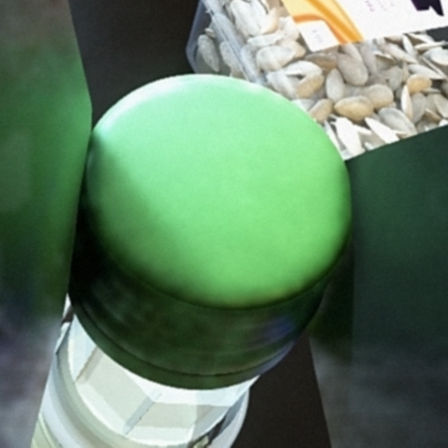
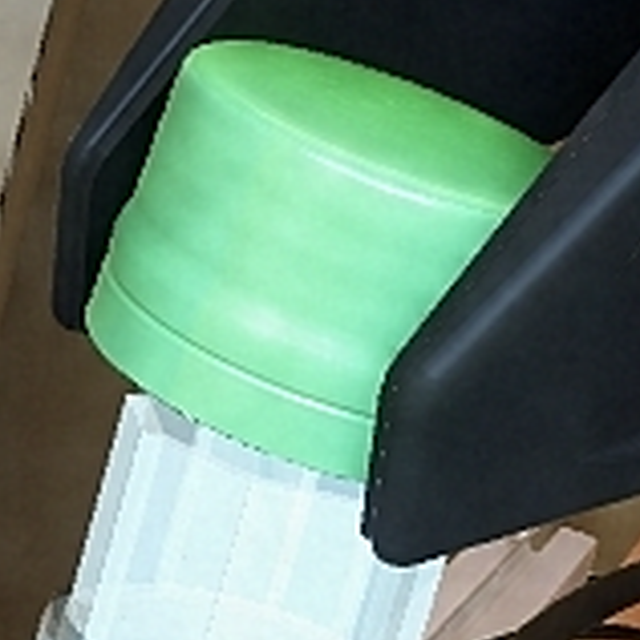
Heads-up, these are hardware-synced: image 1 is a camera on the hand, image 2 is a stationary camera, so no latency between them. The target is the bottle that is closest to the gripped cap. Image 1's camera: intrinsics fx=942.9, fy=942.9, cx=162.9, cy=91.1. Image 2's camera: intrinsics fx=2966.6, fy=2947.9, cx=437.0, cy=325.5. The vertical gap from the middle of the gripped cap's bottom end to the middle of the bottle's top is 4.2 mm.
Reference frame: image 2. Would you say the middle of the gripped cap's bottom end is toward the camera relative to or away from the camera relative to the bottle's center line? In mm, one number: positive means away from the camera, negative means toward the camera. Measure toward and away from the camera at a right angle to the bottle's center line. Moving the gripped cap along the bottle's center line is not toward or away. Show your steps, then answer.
Image 2: lower end at [298, 387], bottle at [293, 448]
Image 1: lower end at [189, 267], bottle at [188, 310]
Let g be the gap along the axis, d the offset away from image 2's camera, and s the offset to the right in image 2
s ≈ -0.7 mm
In image 2 it looks 3.4 mm out along the axis: 0.97 g + 0.23 d = 3.4
In image 1 it looks -2.5 mm across the axis (right is positive): 0.93 d - 0.36 s = -2.5
Solving: g = 4.2 mm, d = -3.0 mm
Answer: -3.0
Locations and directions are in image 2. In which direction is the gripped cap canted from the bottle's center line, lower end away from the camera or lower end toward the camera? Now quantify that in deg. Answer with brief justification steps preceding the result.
Lower end at [298, 387]
10 mm back along its center line: [359, 230]
If it were straight, that would be at [346, 221]
The difference has a component of 2.8 px toward the camera
At about 2.77 px/mm, that's 2.8 / 2.77 = 1.0 mm
Its rear end leans asin(1.0 / 10) = 6° that way, so its lower end points away from the camera
Answer: Away, 6°
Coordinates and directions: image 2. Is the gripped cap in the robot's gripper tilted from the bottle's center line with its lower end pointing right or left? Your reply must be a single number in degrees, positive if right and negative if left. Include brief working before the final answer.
Lower end at [298, 387]
10 mm back along its center line: [359, 230]
If it were straight, that would be at [346, 221]
The difference has a component of 14.9 px right
At about 17.83 px/mm, that's 14.9 / 17.83 = 0.8 mm
Its rear end leans asin(0.8 / 10) = 5° that way, so its lower end points left
Answer: -5
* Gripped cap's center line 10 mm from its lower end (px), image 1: [207, 217]
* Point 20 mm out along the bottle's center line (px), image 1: [254, 222]
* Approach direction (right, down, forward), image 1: [-0.27, 0.57, 0.78]
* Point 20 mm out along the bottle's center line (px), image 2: [387, 121]
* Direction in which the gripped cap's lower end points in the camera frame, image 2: [-0.35, 0.89, 0.28]
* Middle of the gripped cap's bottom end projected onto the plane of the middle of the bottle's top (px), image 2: [278, 456]
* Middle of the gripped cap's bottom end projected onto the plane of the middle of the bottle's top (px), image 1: [177, 284]
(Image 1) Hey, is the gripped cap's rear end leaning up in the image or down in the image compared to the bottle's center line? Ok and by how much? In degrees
Up, 2°
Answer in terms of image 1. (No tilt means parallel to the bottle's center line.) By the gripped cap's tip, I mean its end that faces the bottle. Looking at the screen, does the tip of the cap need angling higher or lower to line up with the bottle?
Higher
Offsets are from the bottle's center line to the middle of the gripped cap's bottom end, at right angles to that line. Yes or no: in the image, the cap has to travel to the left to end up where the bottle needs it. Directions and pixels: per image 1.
No
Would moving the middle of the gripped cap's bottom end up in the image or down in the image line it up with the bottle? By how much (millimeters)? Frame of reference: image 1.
Down, 2.8 mm
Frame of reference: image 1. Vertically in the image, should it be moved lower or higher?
Lower
